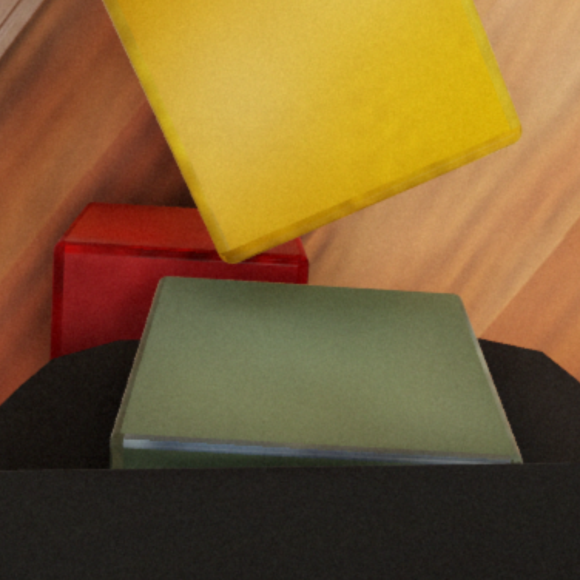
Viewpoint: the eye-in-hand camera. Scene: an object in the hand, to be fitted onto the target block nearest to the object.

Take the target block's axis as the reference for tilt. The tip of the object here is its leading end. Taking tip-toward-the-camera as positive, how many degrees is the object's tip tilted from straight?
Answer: 10 degrees
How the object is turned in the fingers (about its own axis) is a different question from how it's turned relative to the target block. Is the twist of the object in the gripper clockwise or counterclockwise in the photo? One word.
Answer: clockwise
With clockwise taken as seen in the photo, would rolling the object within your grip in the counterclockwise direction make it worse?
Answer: No
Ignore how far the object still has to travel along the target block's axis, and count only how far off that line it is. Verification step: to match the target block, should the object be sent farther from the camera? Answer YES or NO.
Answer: YES
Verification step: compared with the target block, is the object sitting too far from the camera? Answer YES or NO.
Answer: NO
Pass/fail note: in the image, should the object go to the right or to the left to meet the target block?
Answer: To the left
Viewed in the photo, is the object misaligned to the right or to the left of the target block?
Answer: Right
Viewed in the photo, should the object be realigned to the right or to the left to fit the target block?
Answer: Left
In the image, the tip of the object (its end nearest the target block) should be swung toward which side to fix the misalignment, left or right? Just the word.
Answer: left
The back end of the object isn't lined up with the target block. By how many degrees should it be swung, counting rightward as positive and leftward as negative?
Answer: +4°
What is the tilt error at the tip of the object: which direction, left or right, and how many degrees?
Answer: Right, 4°
